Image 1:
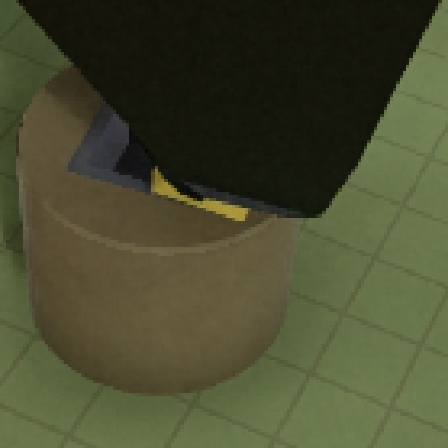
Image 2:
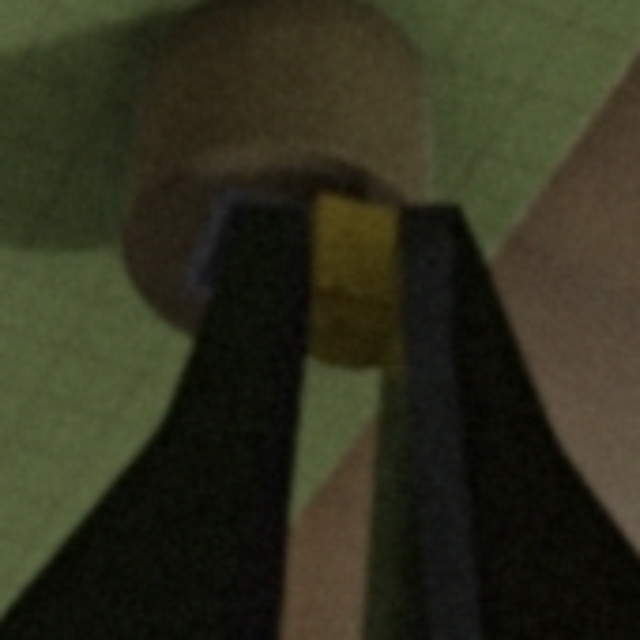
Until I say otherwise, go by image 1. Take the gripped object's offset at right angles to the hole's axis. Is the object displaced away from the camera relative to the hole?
No

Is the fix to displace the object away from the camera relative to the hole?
Yes

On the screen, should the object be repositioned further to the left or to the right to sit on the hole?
It should be repositioned further to the left.

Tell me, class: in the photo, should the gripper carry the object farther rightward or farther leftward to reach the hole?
It should carry it farther leftward.

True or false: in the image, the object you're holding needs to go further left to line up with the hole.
True
